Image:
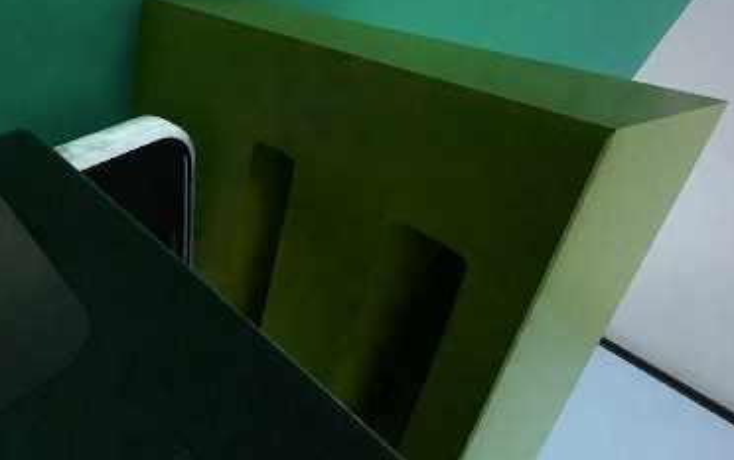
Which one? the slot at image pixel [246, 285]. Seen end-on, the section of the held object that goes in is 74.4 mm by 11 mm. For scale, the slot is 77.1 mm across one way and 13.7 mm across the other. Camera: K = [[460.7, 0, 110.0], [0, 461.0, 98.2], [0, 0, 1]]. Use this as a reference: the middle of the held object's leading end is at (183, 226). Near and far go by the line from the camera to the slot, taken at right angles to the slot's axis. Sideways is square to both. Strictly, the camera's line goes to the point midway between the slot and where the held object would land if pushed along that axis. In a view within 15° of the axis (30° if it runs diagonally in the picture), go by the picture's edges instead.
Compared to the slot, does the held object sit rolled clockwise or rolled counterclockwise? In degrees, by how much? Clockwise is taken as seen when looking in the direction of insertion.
0.8 degrees clockwise
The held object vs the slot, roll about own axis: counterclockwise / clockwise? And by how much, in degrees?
0.8 degrees clockwise
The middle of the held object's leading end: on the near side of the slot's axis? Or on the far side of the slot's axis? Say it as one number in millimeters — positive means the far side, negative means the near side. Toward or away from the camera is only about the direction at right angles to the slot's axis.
+11
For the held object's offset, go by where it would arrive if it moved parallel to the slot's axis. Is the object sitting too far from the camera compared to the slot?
Yes
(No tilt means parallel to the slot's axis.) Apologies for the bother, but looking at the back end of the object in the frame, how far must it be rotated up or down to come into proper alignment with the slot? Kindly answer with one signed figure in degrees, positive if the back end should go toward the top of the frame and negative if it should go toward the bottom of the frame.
+11.8°
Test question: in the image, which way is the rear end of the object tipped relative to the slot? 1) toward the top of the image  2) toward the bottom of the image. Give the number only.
2
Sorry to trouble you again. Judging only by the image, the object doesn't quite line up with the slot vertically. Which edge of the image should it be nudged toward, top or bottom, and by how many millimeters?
Bottom, 18 mm
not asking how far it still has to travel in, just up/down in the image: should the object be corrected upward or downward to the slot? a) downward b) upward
a
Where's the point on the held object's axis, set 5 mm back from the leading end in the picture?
(170, 233)
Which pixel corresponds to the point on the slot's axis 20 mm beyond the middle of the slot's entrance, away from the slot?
(179, 307)
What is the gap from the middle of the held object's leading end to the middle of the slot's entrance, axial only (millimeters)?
6
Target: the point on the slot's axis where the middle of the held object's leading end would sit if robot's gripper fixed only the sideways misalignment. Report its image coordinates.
(228, 291)
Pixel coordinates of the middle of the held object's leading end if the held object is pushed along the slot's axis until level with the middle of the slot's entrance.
(200, 222)
